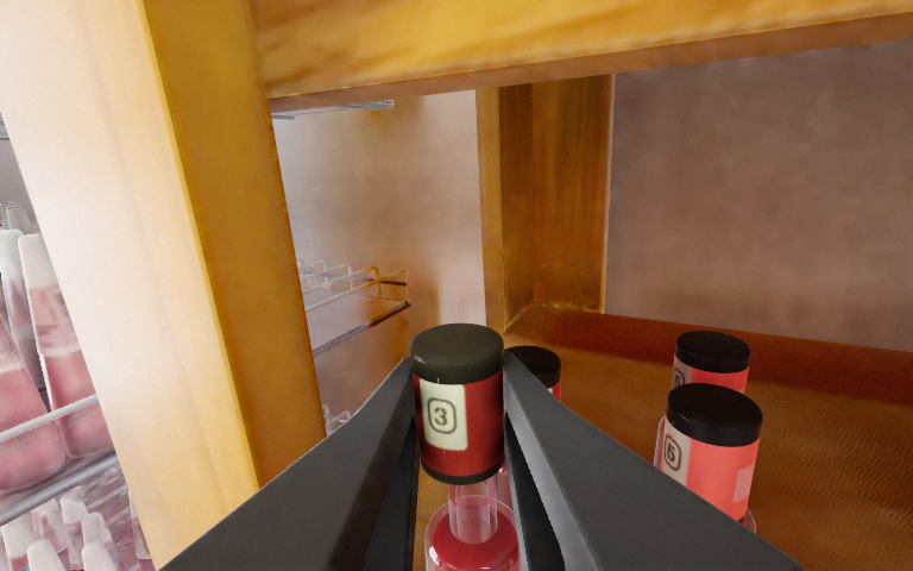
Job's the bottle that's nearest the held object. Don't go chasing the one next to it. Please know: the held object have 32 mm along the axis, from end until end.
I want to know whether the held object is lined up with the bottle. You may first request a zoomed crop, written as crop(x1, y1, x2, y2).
crop(350, 290, 620, 560)
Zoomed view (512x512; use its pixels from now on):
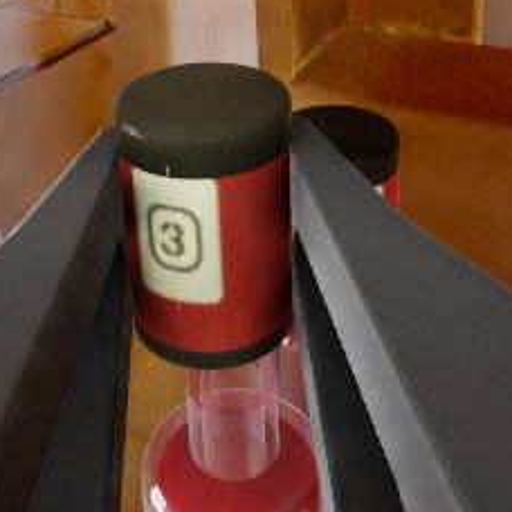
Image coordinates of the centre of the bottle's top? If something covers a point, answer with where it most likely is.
[231, 379]
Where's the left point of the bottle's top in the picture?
[184, 382]
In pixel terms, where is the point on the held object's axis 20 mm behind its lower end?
[206, 179]
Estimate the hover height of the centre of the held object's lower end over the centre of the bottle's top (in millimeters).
14 mm
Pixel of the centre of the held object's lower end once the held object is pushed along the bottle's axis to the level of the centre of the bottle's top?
[219, 394]
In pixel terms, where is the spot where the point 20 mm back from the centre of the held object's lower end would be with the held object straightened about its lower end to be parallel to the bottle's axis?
[206, 178]
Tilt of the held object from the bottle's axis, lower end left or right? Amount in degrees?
0°
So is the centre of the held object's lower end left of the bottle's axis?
Yes
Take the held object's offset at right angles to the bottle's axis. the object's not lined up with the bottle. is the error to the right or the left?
to the left
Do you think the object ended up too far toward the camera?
Yes
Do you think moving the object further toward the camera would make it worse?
Yes
